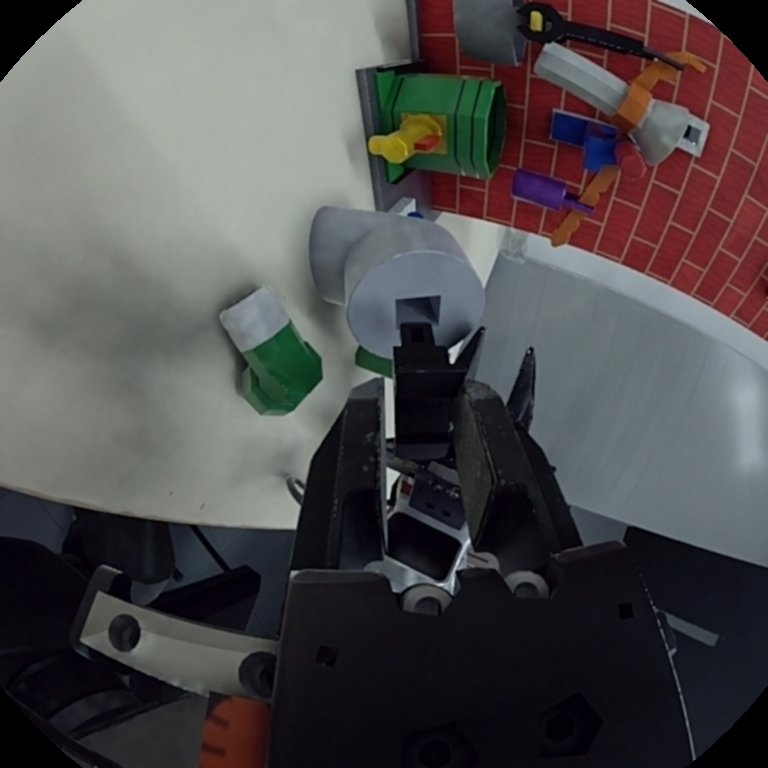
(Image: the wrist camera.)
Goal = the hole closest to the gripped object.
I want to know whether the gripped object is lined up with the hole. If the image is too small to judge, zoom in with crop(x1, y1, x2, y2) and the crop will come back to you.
crop(310, 290, 530, 510)
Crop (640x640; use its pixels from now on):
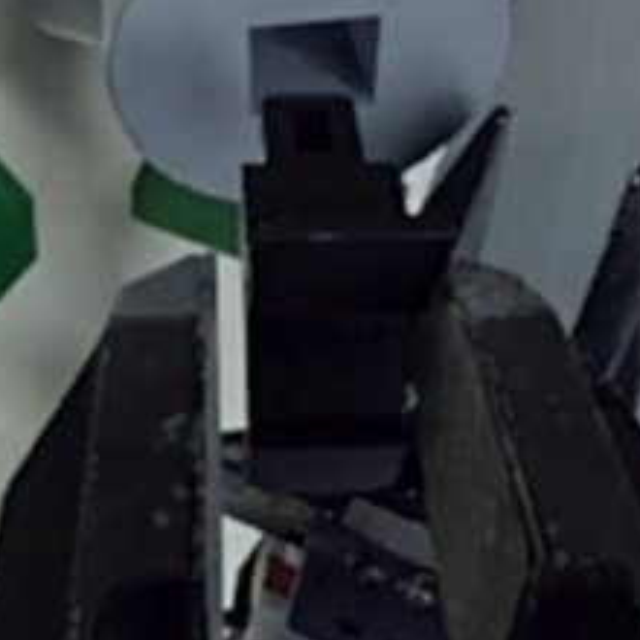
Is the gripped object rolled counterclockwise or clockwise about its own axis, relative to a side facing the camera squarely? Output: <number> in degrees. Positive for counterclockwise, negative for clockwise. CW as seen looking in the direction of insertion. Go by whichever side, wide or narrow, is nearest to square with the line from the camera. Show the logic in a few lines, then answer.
Across its leading end, its midline runs from (262, 116) to (345, 115)
Square to the camera, that would run from (262, 121) to (345, 110)
So it's rolled about 8° clockwise
So: -8
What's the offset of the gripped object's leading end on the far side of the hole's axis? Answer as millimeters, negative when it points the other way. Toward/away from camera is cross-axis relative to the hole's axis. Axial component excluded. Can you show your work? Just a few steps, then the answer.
Leading end at (304, 115), hole at (314, 67)
Gap along the axis ≈ 15.0 mm
Pushed straight in, it lands at (285, 46)
Its miss has a component of 28.0 px towards the camera
Scale that way ≈ 5.27 px/mm
Offset = 28.0 / 5.27 = 5.3 mm
So: -5.3
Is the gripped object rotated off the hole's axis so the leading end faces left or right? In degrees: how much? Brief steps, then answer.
Leading end at (304, 115)
30 mm back along its center line: (325, 286)
If it were straight, that would be at (351, 294)
The difference has a component of 22.3 px left
At about 8.98 px/mm, that's 22.3 / 8.98 = 2.5 mm
Its rear end leans asin(2.5 / 30) = 5° that way, so its leading end points right
So: Right, 5°
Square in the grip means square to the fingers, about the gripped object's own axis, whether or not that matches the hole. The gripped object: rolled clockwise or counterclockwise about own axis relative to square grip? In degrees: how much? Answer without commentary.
Clockwise, 1°
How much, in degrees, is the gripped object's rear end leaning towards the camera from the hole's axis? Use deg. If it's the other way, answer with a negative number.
5
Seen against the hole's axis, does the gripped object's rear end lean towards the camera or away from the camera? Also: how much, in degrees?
Towards, 5°
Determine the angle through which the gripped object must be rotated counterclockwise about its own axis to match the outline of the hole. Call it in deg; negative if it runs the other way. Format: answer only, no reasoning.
2
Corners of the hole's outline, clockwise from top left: (247, 26), (381, 14), (374, 104), (250, 117)
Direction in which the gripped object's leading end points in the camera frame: [-0.01, -0.74, 0.67]
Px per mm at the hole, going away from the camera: 5.1
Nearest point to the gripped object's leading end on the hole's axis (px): (335, 136)
